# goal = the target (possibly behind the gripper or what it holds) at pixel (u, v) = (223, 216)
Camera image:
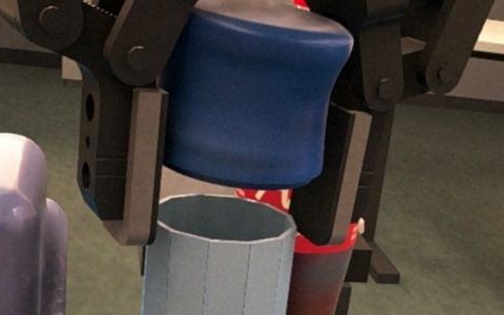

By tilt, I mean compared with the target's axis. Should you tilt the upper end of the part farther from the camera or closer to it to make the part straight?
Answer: farther

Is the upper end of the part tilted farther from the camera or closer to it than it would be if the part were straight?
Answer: closer

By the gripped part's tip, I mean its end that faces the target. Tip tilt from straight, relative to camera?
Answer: 2° away from the camera.

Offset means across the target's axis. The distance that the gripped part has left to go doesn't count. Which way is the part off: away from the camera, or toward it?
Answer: toward

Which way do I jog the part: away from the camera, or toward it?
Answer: away

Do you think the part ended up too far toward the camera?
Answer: Yes

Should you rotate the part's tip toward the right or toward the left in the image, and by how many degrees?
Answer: Toward the right, 3°

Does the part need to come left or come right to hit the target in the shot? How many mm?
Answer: Left, 1.0 mm

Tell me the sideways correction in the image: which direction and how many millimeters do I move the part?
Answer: Left, 1.0 mm

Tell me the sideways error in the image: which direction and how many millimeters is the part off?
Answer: Right, 1.0 mm
